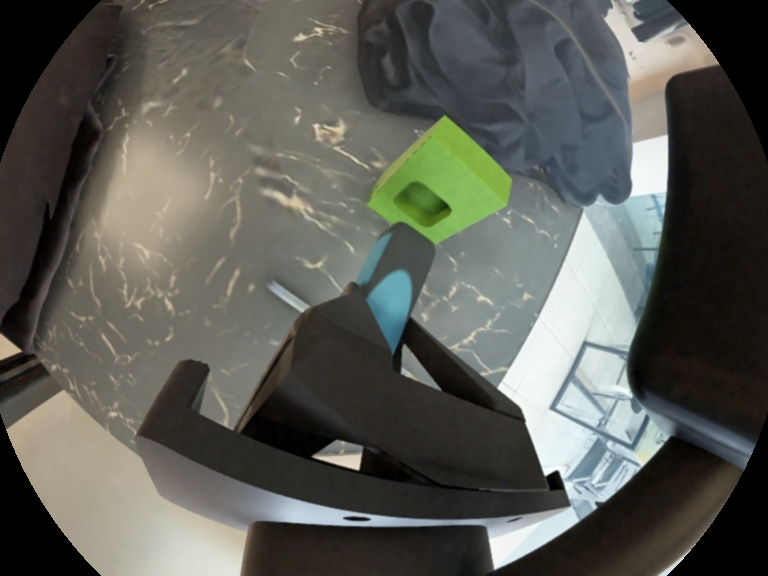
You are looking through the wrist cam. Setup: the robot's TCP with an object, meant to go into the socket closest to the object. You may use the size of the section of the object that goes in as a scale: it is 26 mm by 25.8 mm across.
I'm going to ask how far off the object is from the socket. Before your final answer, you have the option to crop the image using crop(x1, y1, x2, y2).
crop(320, 160, 550, 390)
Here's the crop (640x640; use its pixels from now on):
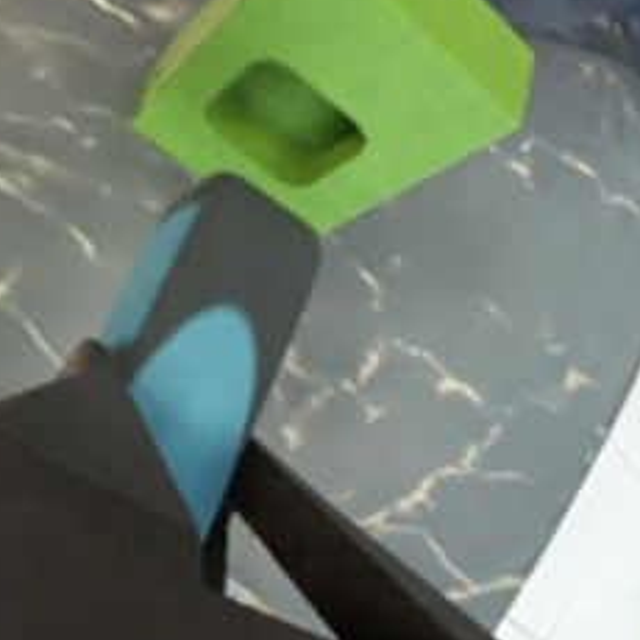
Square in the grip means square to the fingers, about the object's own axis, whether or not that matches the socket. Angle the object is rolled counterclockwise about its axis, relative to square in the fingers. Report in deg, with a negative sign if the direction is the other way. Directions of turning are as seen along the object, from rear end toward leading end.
-0.3
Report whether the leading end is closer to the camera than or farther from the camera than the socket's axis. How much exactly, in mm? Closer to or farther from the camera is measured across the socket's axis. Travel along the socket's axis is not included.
farther, 5.0 mm
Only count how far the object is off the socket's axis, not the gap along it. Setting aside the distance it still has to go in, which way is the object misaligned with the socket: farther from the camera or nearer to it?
Farther
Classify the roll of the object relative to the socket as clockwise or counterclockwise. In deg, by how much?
clockwise, 0.2°
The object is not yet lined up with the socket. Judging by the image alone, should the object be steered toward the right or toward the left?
Toward the left
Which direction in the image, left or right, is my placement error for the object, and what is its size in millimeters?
Right, 1.9 mm
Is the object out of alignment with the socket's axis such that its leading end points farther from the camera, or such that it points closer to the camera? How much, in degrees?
closer, 7.5°
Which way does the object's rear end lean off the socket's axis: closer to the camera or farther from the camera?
farther
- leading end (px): (251, 212)
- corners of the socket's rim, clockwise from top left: (193, 115), (266, 47), (378, 142), (295, 195)
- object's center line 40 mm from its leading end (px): (160, 406)
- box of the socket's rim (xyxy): [193, 47, 378, 195]
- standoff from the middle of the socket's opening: 17.7 mm
